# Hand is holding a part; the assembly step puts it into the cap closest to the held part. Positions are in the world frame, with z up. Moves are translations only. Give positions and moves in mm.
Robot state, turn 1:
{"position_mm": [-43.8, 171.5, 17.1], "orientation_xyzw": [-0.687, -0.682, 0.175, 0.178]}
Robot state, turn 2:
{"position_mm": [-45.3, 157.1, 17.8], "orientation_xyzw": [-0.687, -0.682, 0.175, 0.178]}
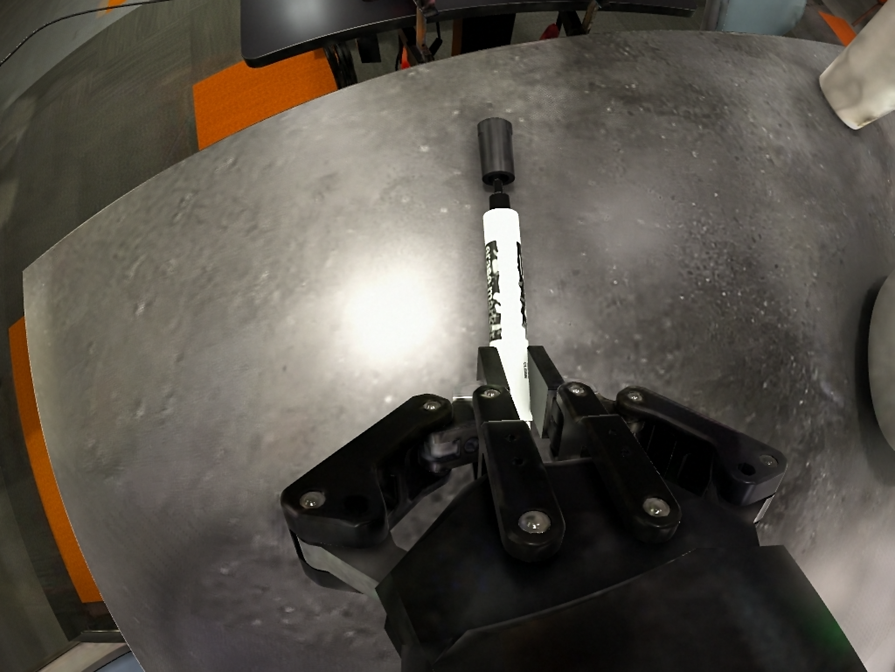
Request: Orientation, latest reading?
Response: [-0.687, -0.682, 0.175, 0.178]
